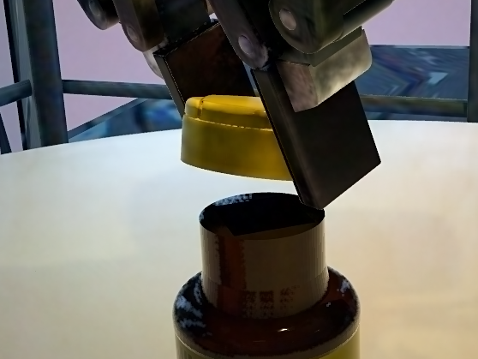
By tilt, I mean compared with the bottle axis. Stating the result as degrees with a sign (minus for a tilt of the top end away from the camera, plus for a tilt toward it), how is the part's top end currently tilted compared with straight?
-10°

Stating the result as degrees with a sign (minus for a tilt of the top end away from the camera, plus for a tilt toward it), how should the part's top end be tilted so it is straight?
+10°

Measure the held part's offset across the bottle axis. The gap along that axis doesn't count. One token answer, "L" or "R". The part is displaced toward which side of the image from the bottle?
L

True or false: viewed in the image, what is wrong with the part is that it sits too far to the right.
False

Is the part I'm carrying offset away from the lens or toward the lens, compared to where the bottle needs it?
It's offset away from the lens.

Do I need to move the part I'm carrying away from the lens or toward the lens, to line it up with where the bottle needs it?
I need to move it toward the lens.

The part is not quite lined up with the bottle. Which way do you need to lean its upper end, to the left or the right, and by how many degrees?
To the left, 9°

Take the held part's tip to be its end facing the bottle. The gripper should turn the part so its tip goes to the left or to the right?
So the tip goes to the right.

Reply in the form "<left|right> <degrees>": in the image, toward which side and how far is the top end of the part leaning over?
right 9
